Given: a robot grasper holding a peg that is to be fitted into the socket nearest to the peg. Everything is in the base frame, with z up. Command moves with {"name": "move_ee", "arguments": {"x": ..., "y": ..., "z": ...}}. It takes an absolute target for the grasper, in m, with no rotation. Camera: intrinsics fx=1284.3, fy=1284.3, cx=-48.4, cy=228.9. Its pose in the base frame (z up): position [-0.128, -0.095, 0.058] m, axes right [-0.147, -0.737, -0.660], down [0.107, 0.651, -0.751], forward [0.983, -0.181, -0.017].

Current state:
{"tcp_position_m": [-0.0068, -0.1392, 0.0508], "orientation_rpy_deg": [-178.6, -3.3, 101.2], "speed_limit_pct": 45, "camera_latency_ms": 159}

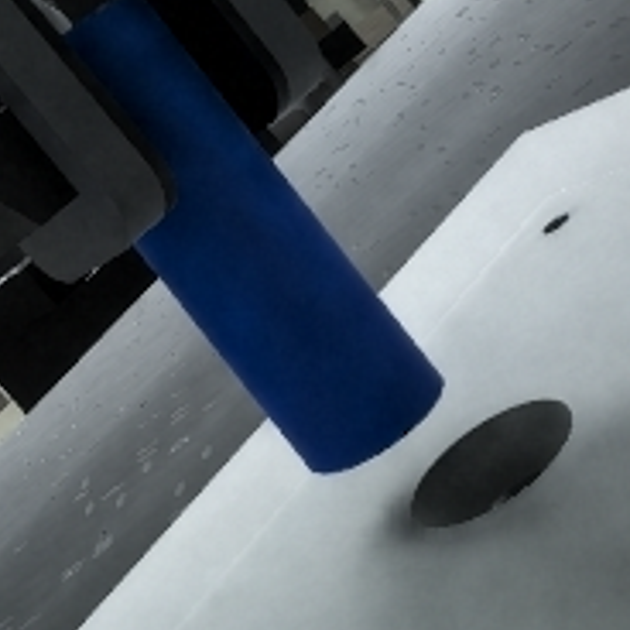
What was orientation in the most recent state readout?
[-178.6, -3.3, 101.2]

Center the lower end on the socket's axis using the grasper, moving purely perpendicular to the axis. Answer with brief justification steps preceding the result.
Now at [-0.0068, -0.1392, 0.0508]
Move by [-0.0075, -0.0034, 0.0000]
x: -0.0068 - 0.0075 = -0.0143
y: -0.1392 - 0.0034 = -0.1426
z: 0.0508 + 0.0000 = 0.0508
=> {"name": "move_ee", "arguments": {"x": -0.0143, "y": -0.1426, "z": 0.0508}}
